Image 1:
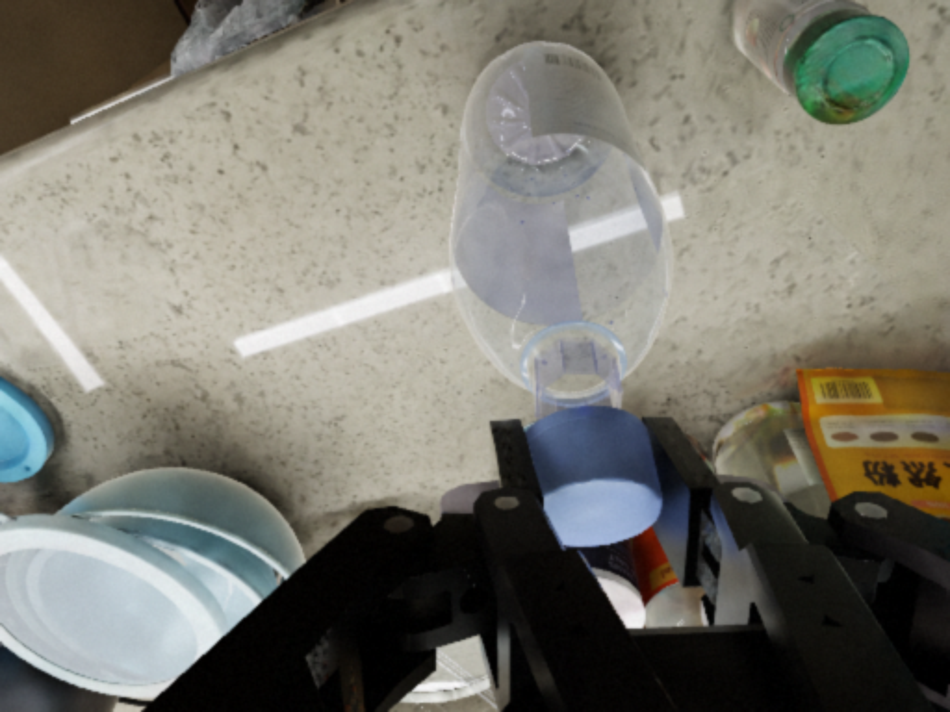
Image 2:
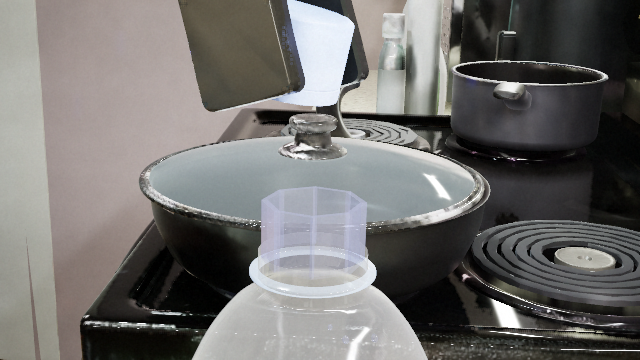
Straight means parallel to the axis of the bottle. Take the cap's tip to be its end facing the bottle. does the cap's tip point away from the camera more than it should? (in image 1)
no
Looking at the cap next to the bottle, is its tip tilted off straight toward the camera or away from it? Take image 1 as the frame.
Its tip is tilted off toward the camera.
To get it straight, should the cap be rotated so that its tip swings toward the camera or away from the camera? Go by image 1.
Away from the camera
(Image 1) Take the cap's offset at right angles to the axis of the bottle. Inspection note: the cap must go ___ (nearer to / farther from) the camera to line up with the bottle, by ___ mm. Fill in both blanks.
Farther from, 10.1 mm
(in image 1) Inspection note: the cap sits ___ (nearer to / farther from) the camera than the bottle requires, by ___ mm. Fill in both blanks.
Nearer to, 10.1 mm
